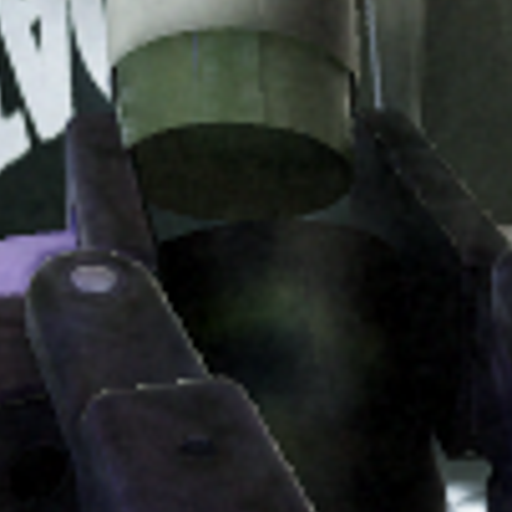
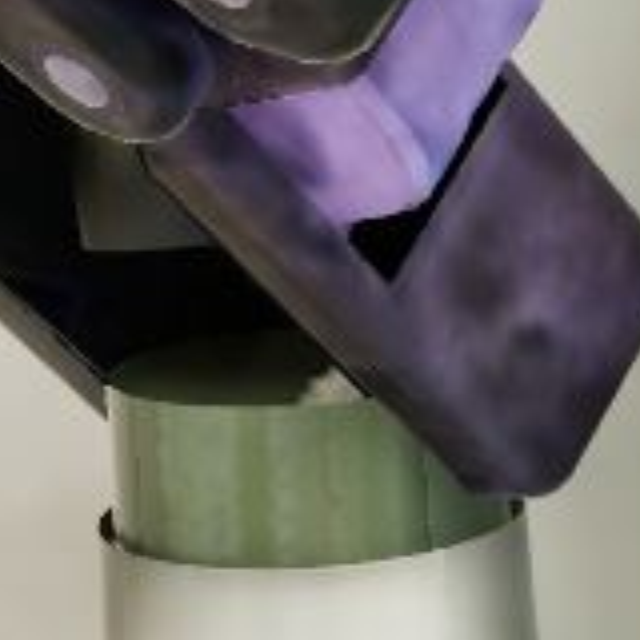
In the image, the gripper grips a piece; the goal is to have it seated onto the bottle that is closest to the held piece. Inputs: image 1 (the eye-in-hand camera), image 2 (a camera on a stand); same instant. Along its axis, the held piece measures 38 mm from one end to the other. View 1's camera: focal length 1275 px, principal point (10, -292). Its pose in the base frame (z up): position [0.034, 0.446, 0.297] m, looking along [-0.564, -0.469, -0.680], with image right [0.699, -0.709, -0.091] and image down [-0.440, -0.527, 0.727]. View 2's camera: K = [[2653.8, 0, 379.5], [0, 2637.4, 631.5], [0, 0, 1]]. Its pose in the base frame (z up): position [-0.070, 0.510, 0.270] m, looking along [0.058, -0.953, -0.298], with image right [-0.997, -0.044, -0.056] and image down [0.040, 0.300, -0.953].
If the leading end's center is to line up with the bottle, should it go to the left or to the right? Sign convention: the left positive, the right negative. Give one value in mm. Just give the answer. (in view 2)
0.6
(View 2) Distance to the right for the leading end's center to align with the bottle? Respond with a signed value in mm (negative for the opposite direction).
-0.6
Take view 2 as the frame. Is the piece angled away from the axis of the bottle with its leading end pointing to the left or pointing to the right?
Right
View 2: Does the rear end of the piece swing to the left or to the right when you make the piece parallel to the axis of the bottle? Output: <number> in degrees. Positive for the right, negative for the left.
4.3
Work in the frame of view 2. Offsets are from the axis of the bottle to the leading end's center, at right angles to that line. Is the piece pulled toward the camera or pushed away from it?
pushed
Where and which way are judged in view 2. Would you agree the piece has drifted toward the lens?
No
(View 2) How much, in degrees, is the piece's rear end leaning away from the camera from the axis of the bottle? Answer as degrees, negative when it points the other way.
4.2
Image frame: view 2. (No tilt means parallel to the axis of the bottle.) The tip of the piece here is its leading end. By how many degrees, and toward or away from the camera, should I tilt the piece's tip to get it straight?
4.2 degrees, away from the camera.
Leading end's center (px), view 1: (260, 274)
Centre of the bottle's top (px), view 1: (233, 175)
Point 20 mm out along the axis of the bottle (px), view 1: (238, 362)
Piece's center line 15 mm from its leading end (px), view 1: (281, 422)
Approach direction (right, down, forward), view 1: [0.09, -0.73, 0.68]
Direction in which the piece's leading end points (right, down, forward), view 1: [-0.01, -0.72, 0.69]
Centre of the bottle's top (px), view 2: (302, 363)
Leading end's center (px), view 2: (300, 216)
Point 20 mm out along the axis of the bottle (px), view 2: (282, 71)
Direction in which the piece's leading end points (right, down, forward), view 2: [0.13, 0.96, 0.23]
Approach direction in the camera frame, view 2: [0.06, 0.95, 0.30]
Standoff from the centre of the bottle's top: 9.6 mm
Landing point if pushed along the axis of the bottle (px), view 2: (309, 350)
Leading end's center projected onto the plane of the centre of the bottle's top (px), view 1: (256, 190)
